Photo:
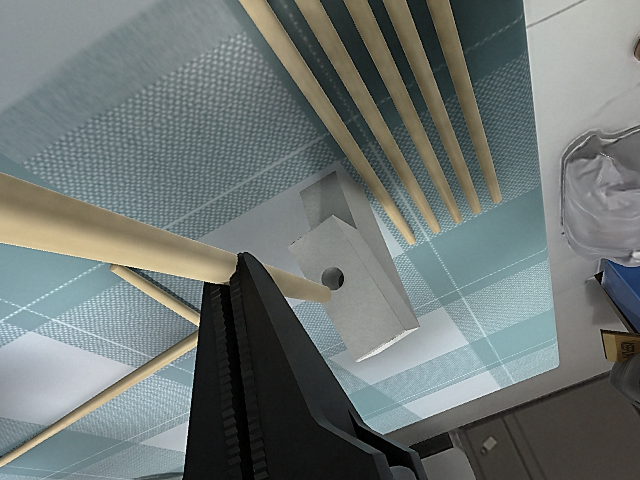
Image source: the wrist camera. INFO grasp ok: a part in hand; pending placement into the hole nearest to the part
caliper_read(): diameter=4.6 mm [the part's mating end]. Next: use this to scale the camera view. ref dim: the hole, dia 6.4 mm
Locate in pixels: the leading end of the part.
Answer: [324, 294]

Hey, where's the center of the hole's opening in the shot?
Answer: [332, 278]

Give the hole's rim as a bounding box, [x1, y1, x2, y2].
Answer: [321, 266, 344, 290]

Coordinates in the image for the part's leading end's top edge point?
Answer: [325, 286]

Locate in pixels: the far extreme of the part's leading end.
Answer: [315, 293]

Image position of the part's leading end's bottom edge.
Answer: [322, 303]

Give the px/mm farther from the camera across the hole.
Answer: 3.5

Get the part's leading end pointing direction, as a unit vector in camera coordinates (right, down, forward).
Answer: [0.34, 0.19, 0.92]

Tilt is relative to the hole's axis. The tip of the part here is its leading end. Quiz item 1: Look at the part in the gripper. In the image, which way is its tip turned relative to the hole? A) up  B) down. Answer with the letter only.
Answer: B

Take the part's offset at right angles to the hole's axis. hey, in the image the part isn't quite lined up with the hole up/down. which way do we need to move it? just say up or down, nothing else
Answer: up

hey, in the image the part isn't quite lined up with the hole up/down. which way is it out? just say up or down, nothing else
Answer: down

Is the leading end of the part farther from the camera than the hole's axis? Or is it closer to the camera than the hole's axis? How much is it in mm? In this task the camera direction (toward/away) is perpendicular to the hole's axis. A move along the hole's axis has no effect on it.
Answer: Closer, 3.7 mm

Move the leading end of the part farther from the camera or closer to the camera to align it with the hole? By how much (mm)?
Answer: Farther, 3.7 mm

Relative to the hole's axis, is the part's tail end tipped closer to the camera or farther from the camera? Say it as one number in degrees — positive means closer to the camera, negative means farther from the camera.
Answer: -2

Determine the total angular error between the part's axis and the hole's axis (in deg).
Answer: 4 degrees
